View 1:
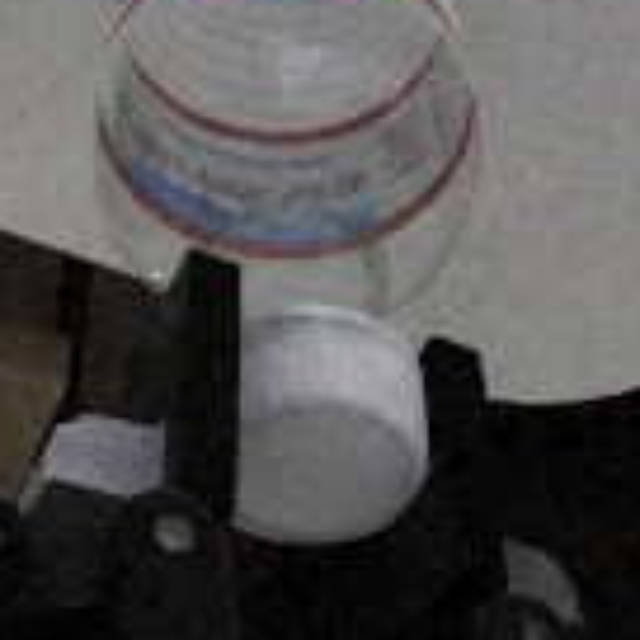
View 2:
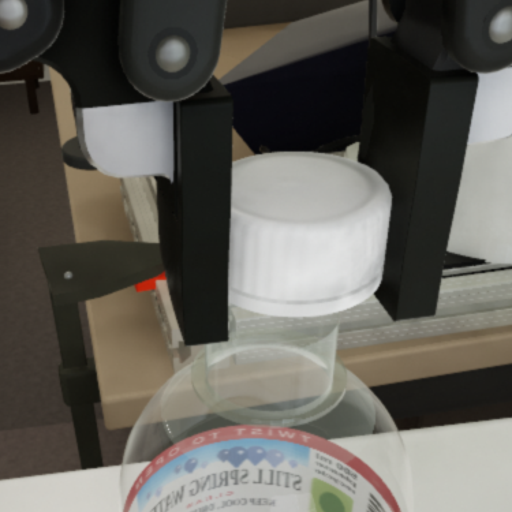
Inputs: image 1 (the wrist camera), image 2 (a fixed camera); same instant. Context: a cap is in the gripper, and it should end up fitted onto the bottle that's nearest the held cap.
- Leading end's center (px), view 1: [307, 386]
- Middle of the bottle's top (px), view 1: [286, 286]
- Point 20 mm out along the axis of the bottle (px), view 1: [288, 388]
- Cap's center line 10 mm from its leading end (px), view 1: [308, 446]
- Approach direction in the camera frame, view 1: [0.03, -0.76, 0.65]
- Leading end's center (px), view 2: [291, 268]
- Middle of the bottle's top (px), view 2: [268, 370]
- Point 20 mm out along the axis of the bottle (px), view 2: [272, 279]
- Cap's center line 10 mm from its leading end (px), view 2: [295, 212]
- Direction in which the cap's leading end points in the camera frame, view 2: [0.04, 0.78, 0.62]
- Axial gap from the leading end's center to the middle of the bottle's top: 26 mm
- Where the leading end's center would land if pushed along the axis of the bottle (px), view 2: [284, 393]
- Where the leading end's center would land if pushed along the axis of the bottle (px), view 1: [303, 248]
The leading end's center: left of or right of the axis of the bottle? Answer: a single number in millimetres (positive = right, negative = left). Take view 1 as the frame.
+2
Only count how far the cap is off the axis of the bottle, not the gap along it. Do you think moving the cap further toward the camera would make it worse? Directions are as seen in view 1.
Yes
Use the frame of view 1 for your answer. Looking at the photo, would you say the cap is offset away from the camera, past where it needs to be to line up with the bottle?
No
